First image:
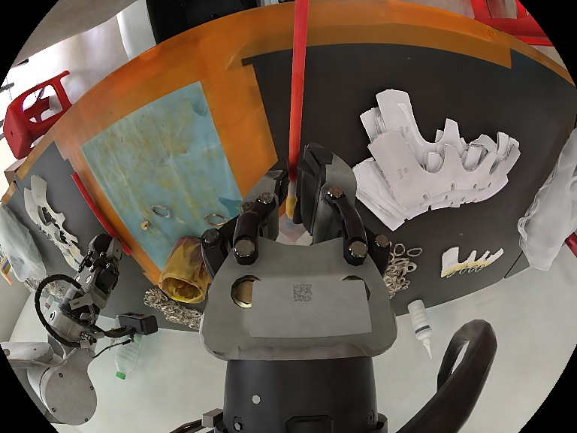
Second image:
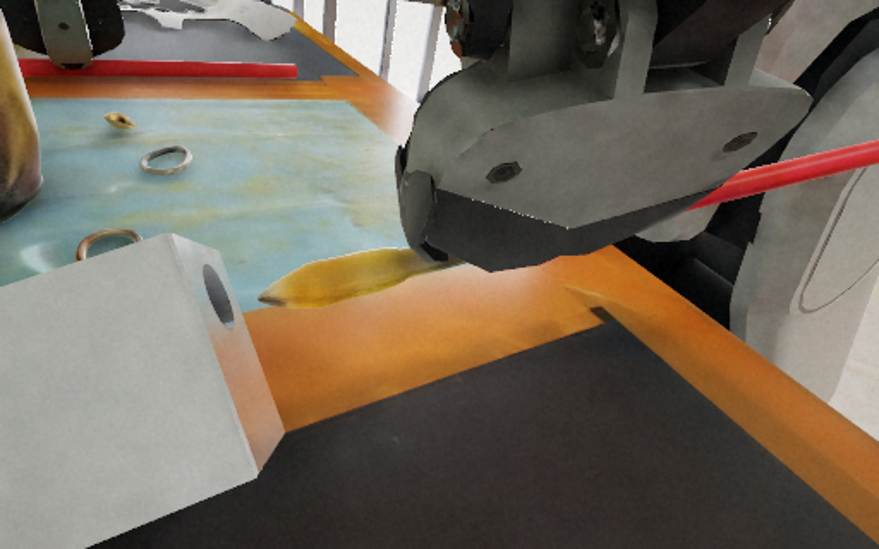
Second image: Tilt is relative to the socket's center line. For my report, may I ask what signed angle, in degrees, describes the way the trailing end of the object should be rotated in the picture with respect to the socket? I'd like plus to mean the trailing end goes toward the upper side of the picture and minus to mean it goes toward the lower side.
+6.6°
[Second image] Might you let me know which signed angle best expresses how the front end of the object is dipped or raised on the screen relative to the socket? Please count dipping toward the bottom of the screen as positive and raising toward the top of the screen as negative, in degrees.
-6.6°
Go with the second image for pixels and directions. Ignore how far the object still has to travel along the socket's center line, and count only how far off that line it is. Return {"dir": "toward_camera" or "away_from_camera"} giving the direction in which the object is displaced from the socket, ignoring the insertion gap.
{"dir": "away_from_camera"}
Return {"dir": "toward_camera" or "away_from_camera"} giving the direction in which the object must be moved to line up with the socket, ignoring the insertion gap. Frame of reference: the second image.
{"dir": "toward_camera"}
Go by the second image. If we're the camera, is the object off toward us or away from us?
away from us
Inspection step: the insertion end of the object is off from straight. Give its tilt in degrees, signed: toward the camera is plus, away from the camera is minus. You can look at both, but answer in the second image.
3.7°
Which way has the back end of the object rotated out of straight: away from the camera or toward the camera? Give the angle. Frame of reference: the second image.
Away from the camera, 3.7°
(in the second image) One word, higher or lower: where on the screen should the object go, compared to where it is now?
higher
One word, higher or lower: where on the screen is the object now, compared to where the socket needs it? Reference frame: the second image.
lower
